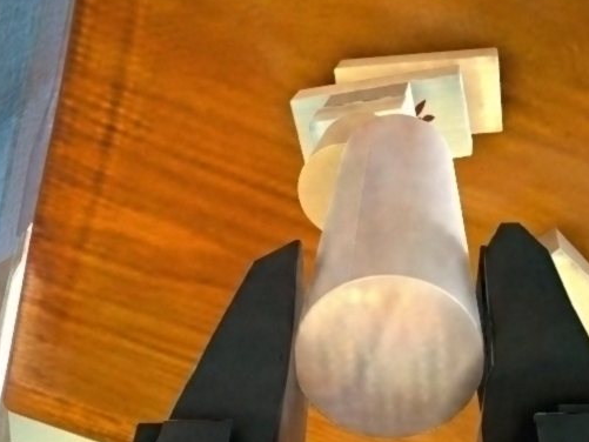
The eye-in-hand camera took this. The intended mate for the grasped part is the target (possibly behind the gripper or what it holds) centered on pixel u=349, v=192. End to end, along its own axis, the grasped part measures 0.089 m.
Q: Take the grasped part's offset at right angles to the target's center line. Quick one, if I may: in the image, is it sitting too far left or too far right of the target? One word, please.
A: right
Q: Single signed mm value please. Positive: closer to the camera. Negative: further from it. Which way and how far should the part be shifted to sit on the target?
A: -15
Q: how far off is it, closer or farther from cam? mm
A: closer, 15 mm
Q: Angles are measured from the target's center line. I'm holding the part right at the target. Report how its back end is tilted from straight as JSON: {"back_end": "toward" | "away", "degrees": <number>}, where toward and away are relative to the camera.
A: {"back_end": "toward", "degrees": 2.6}
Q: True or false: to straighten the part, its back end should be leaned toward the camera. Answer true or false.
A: false
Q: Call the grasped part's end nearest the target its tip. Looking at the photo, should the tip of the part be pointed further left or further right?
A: It should be pointed further right.
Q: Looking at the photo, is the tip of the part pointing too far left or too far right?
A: It's pointing too far left.
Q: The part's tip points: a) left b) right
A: a
